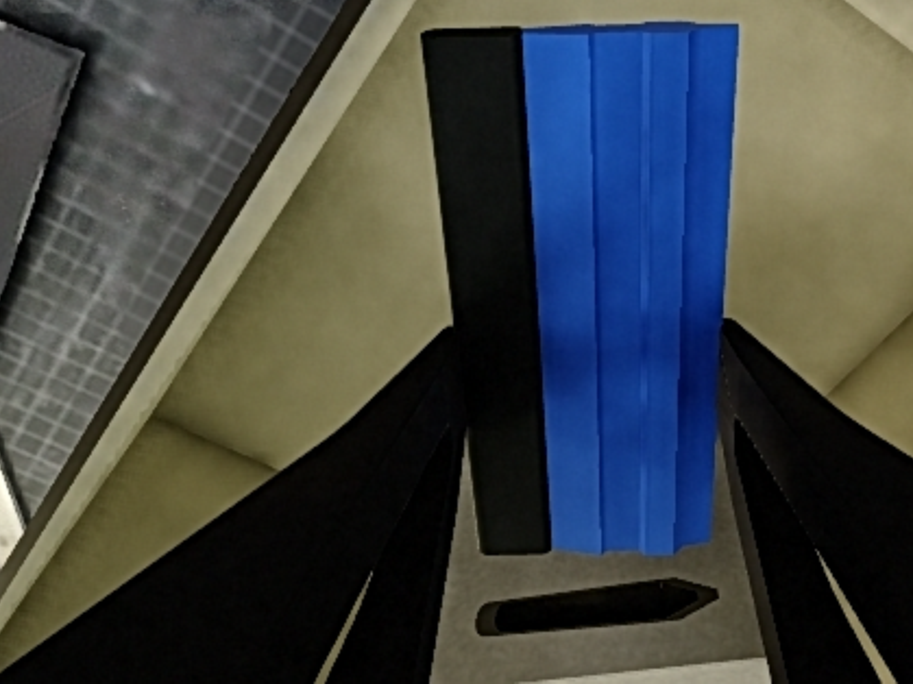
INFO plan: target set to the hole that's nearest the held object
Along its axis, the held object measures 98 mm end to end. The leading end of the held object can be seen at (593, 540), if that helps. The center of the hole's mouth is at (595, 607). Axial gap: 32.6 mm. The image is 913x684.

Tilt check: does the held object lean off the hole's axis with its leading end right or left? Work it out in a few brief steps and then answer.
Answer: Leading end at (593, 540)
50 mm back along its center line: (587, 320)
If it were straight, that would be at (543, 324)
The difference has a component of 43.2 px right
At about 6.36 px/mm, that's 43.2 / 6.36 = 6.8 mm
Its tail end leans asin(6.8 / 50) = 8° that way, so its leading end points left
Answer: Left

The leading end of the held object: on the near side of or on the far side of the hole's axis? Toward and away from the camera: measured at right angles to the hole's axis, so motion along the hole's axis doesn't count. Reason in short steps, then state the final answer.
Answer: Leading end at (593, 540), hole at (595, 607)
Gap along the axis ≈ 32.6 mm
Pushed straight in, it lands at (619, 652)
Its miss has a component of 51.1 px to the near side
Scale that way ≈ 5.59 px/mm
Offset = 51.1 / 5.59 = 9.1 mm
Answer: Near side

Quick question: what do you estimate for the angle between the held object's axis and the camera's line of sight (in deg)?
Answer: 34
